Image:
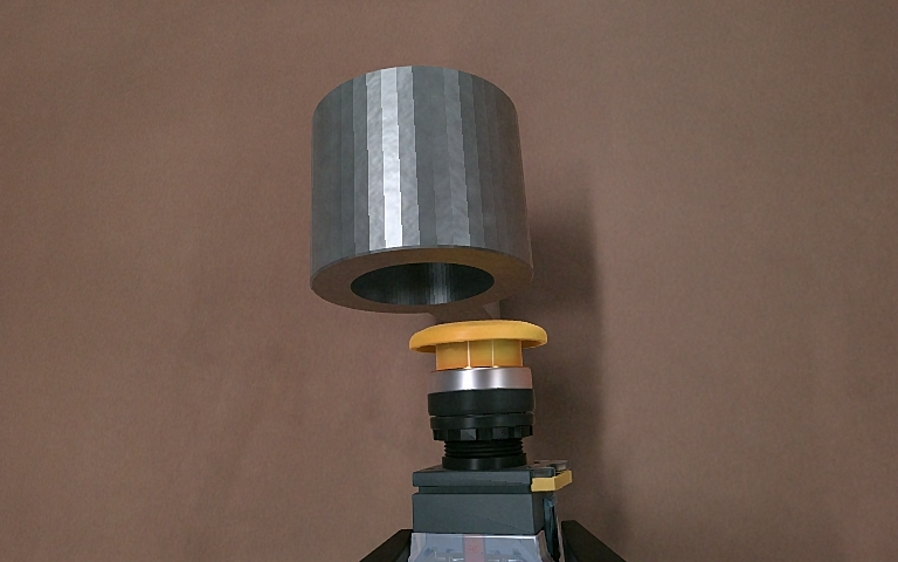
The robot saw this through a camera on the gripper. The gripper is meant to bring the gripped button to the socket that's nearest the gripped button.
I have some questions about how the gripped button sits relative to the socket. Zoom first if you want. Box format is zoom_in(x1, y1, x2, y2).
zoom_in(250, 30, 740, 520)
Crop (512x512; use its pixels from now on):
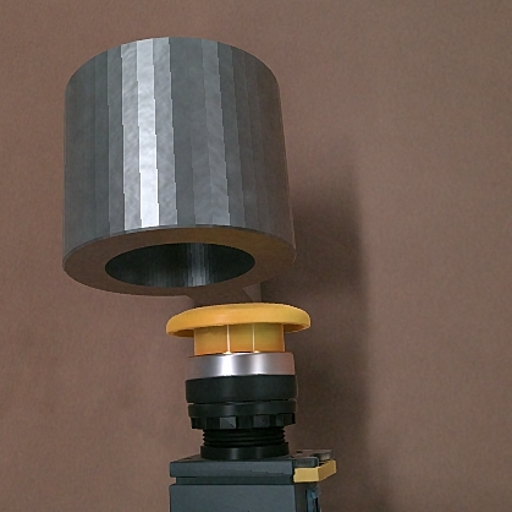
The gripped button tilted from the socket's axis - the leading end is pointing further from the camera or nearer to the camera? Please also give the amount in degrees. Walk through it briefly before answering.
If it were straight, the gripped button would be seen about 77° from end-on
It's seen about 82° from end-on
Its rear end leans 82 - 77 = 5° further from the camera, so its leading end points nearer to the camera
So: 5° nearer
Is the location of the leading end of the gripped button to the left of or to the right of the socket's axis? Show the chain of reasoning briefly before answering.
Leading end at (237,308), socket at (180,267)
Gap along the axis ≈ 12.7 mm
Pushed straight in, it lands at (234,263)
Its miss has a component of 53.8 px to the right
Scale that way ≈ 3.56 px/mm
Offset = 53.8 / 3.56 = 15.1 mm
So: right
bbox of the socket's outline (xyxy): [104, 242, 255, 287]
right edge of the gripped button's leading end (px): (297,305)
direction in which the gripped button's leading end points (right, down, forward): [-0.05, -0.98, 0.21]
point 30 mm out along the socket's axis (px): (185,375)
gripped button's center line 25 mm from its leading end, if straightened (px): (243,401)
